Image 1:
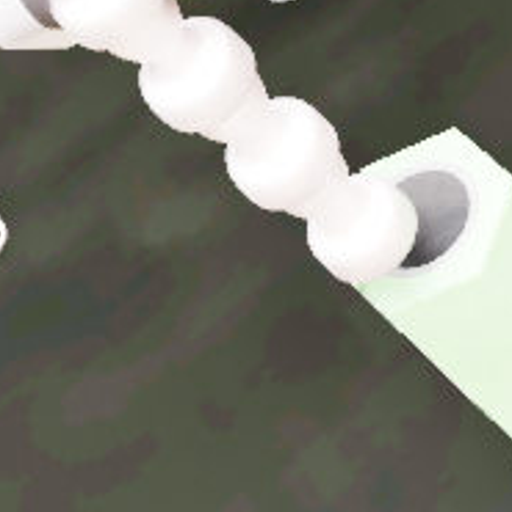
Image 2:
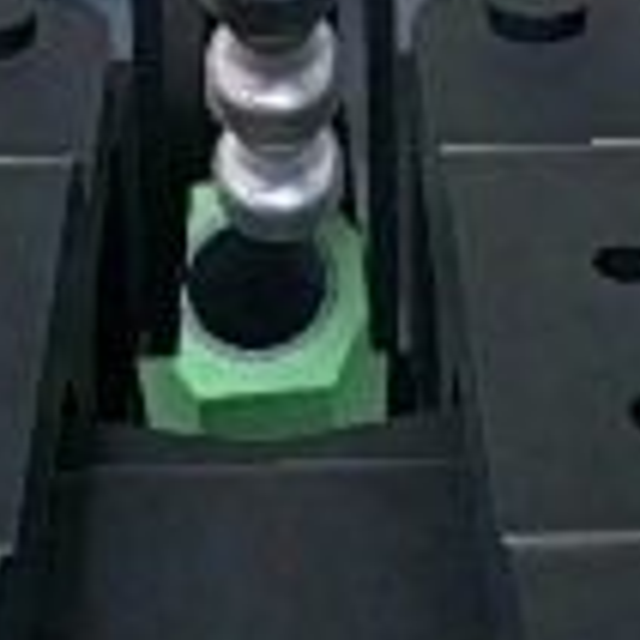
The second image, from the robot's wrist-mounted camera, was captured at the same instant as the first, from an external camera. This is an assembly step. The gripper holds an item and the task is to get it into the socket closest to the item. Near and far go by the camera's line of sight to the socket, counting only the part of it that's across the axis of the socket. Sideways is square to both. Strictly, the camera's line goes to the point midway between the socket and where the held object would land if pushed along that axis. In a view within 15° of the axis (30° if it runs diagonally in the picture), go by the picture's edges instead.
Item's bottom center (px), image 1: (372, 238)
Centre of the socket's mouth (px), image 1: (419, 219)
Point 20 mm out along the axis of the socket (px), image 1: (323, 121)
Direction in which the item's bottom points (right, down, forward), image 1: [0.49, 0.46, 0.74]
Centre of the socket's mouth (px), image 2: (256, 283)
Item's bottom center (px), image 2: (279, 184)
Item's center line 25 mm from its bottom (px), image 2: (272, 24)
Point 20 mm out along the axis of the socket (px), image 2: (246, 172)
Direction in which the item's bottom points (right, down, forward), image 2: [0.01, 0.63, 0.78]
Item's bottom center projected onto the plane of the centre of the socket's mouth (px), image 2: (281, 221)
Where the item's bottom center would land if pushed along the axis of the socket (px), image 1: (404, 269)
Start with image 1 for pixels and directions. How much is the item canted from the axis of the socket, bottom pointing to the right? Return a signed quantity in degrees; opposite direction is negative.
1.1
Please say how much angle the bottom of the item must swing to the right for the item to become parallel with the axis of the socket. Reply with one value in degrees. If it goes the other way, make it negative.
-1.1
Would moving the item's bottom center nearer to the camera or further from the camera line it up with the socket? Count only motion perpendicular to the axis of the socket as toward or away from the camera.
Further
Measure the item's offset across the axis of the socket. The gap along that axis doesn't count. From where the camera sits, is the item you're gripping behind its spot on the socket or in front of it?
In front
